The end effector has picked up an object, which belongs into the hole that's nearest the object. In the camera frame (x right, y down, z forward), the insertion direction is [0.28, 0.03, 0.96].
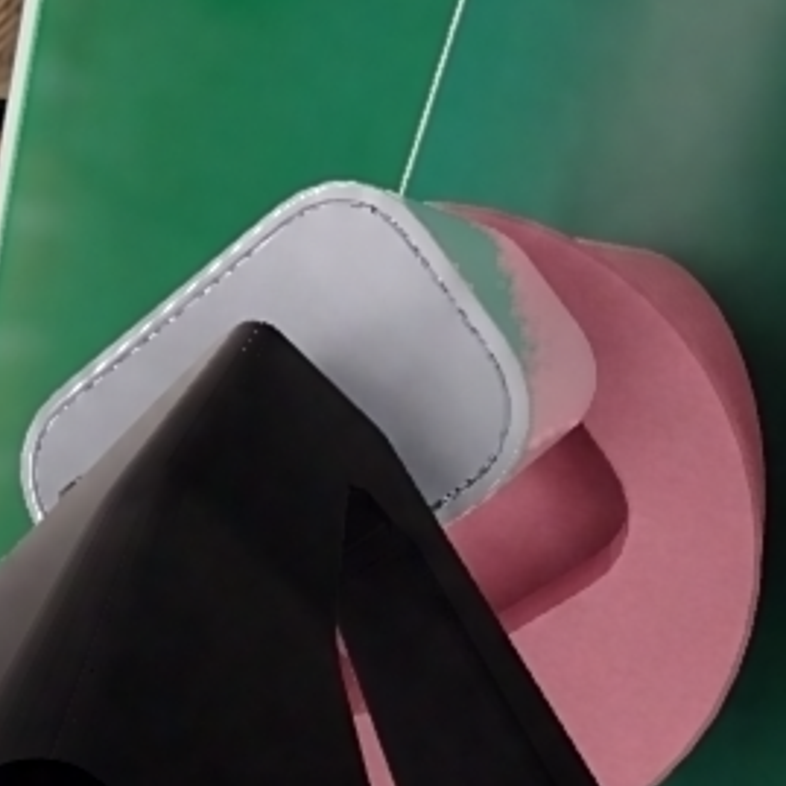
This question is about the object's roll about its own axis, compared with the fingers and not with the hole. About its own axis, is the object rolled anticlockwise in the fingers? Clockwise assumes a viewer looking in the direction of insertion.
yes
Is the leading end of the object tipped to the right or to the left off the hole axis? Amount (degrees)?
right, 4°
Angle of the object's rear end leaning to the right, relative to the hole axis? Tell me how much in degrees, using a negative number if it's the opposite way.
-4
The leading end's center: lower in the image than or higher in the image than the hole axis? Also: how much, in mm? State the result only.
higher, 15.5 mm
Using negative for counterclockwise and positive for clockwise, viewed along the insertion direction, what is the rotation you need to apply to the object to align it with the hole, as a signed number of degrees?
+2°
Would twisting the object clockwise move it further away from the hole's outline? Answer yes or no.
No
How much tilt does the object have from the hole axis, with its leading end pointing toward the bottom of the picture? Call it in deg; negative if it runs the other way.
-1
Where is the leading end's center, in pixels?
[407, 397]
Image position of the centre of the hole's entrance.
[411, 526]
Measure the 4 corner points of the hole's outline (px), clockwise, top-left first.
[190, 512], [499, 301], [664, 541], [327, 743]
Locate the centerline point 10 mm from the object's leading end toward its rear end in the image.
[380, 405]
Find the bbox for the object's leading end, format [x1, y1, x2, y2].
[239, 224, 597, 565]
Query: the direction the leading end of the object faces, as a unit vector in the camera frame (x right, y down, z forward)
[0.35, 0.01, 0.94]
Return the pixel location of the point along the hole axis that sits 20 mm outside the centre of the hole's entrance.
[370, 562]
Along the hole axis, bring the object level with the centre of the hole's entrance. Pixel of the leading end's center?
[413, 395]
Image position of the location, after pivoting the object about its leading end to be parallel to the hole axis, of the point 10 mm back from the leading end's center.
[387, 403]
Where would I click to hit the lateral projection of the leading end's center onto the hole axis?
[405, 531]
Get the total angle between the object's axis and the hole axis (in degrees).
4°
